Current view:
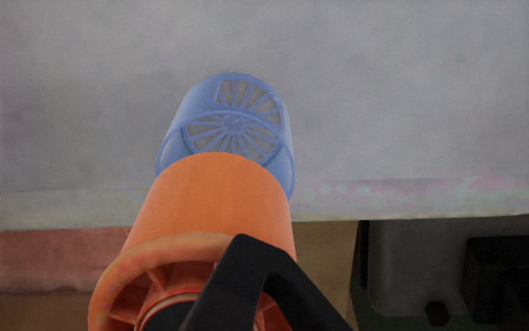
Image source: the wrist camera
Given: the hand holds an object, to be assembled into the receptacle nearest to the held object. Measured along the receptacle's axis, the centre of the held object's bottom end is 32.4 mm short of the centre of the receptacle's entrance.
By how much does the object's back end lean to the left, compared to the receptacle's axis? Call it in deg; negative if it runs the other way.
-1

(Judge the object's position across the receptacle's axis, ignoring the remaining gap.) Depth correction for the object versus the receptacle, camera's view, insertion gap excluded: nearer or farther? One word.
farther

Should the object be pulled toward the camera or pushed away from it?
pushed

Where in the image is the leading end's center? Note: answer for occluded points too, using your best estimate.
[217, 215]

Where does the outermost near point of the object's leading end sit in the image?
[228, 152]

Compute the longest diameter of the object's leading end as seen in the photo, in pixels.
144 px

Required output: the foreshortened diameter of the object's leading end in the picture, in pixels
120 px

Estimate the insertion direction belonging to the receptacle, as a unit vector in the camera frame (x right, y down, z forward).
[0.01, -0.46, 0.89]

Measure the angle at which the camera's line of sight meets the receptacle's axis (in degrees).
29°

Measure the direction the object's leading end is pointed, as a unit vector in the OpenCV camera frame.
[0.00, -0.47, 0.88]

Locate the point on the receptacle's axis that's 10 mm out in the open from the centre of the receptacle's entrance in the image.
[223, 188]

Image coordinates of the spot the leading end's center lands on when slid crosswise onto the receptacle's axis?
[218, 220]

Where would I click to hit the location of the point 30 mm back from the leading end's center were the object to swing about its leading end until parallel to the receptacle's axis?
[208, 270]

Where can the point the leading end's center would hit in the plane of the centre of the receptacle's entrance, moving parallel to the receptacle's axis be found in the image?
[225, 171]

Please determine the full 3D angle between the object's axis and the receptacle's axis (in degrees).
1°
